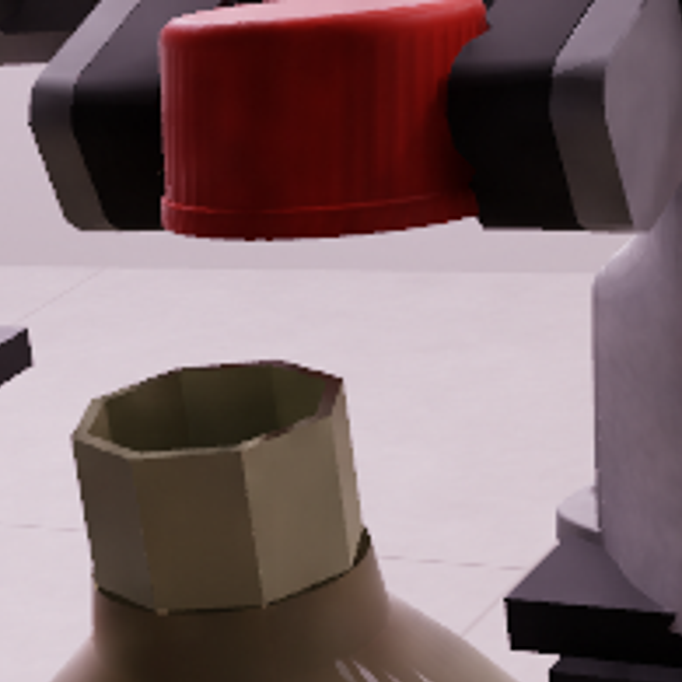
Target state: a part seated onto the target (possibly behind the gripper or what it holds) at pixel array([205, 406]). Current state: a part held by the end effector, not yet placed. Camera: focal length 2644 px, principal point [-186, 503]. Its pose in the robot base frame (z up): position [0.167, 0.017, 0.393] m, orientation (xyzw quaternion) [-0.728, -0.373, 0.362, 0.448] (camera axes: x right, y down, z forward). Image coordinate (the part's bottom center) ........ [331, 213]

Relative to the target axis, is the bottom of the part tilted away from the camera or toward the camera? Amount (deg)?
toward, 7°
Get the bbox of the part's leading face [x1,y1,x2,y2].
[163, 188, 504, 241]
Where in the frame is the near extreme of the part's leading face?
[341, 238]
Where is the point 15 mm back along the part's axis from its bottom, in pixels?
[322, 50]
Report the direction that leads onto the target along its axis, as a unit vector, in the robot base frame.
[0.00, 0.00, -1.00]
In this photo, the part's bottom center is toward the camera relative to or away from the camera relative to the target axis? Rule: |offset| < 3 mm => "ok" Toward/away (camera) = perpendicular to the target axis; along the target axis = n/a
away
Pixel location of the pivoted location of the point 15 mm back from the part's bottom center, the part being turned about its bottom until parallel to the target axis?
[310, 54]
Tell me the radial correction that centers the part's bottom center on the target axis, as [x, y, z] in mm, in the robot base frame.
[0.5, -17.1, 0.0]
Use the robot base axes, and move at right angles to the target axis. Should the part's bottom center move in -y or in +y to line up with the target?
-y
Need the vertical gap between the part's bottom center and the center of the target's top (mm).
13 mm
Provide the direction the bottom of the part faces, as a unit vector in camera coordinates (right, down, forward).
[0.10, 0.97, 0.23]
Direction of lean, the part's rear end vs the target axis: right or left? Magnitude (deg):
right, 4°
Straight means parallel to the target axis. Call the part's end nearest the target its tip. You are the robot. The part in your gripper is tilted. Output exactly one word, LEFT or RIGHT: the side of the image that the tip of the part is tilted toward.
LEFT
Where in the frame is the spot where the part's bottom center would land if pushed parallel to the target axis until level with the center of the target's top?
[349, 350]
